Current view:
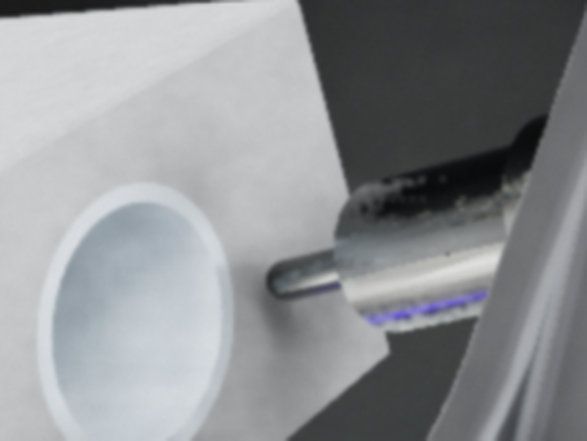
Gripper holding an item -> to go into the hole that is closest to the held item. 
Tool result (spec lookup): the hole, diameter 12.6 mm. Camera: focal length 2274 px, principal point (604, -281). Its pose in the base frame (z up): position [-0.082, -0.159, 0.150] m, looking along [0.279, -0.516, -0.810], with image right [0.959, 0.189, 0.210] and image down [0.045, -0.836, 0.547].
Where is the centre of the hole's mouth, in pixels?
(140, 325)

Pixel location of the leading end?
(272, 283)

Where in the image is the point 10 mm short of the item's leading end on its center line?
(399, 253)

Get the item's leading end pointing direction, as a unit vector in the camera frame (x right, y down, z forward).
[-0.76, 0.31, 0.58]

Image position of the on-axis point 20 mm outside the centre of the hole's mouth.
(452, 330)

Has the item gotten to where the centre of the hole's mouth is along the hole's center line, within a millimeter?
Yes

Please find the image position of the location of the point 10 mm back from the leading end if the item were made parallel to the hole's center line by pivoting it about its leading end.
(417, 284)

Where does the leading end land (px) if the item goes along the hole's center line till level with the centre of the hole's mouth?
(261, 283)

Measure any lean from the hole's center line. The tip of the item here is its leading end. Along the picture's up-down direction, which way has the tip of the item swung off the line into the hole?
Downward

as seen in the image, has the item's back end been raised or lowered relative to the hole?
it's been raised.

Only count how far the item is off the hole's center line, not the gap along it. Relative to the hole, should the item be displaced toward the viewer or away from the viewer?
Toward the viewer

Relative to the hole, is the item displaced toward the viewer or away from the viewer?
Away from the viewer

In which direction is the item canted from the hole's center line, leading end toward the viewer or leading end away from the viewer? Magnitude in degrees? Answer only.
8 degrees away

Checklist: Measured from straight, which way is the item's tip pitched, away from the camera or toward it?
The tip is pitched 8° away from the camera.

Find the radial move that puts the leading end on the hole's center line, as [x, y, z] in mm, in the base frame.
[-7.1, 3.2, 5.7]

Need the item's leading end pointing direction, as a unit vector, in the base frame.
[-0.55, -0.70, -0.46]

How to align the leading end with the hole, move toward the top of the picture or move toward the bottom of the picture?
Down

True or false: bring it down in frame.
True
